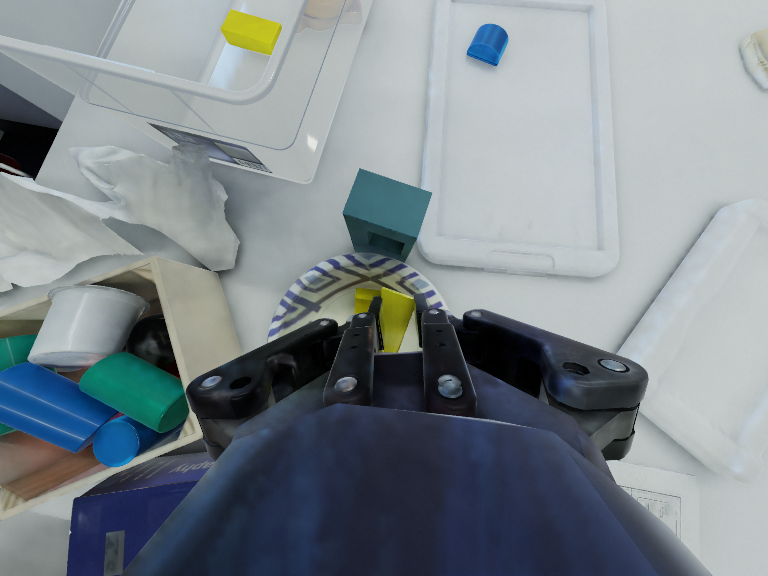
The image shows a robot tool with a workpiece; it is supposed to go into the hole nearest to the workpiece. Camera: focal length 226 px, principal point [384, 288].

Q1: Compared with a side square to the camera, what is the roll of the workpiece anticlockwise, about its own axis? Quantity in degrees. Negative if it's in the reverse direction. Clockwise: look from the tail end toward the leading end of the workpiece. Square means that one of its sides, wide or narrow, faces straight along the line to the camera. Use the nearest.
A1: -3
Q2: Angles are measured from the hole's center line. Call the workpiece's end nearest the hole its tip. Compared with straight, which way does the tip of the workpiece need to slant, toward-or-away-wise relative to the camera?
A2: Away from the camera
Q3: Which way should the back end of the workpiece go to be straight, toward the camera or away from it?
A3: Toward the camera, by 10°.
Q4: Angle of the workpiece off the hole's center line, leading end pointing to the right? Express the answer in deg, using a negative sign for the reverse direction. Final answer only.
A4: 1
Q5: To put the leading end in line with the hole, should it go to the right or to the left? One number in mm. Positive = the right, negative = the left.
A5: -21.2
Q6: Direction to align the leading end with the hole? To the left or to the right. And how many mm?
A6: Left, 21.2 mm
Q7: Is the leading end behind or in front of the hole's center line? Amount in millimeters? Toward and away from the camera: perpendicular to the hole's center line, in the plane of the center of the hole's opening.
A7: Hard to tell from this view: probably between 13.0 mm in front and 2.0 mm in front. A closer look or another angle would help.
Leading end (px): [398, 293]
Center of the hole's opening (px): [385, 244]
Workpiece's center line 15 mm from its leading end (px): [391, 312]
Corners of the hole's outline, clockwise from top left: [367, 230], [405, 243], [400, 255], [368, 244]
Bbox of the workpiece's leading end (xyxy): [381, 286, 417, 300]
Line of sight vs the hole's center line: 72°
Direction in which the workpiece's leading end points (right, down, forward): [0.34, -0.94, -0.04]
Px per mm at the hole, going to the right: 1.3
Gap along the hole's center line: 33.3 mm
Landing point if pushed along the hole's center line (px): [412, 250]
